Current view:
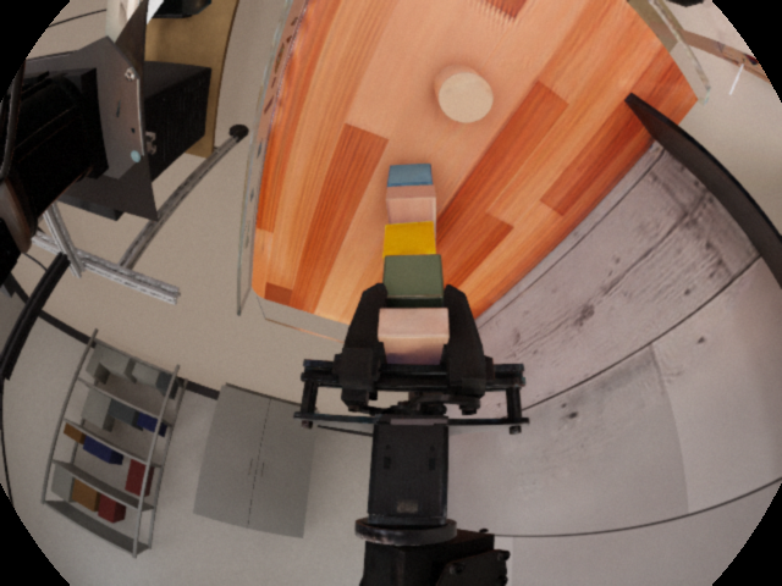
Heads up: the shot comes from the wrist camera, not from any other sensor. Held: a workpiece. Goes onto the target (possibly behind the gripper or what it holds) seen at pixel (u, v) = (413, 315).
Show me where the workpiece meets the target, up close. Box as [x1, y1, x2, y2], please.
[340, 260, 470, 390]
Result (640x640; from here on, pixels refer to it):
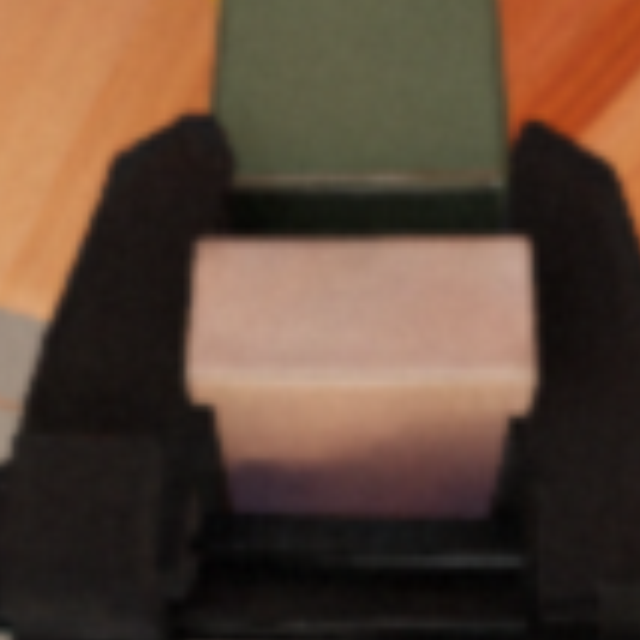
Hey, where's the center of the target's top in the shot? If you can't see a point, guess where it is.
(362, 274)
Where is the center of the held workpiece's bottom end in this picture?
(365, 319)
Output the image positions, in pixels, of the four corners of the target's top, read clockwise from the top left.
(199, 188), (515, 182), (504, 347), (233, 350)
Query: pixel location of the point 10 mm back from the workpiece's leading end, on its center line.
(363, 411)
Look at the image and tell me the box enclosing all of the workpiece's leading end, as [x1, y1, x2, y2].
[194, 231, 531, 393]
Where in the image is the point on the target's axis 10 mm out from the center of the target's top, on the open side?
(361, 358)
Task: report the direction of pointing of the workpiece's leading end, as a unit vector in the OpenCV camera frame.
[0.06, -0.79, 0.60]
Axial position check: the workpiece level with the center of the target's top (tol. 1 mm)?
no
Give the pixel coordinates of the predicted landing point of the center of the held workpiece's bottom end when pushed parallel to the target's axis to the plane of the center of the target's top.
(366, 247)
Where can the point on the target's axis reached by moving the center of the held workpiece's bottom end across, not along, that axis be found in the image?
(361, 345)
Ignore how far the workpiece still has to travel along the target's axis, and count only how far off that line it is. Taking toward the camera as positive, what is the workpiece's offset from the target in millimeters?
5 mm
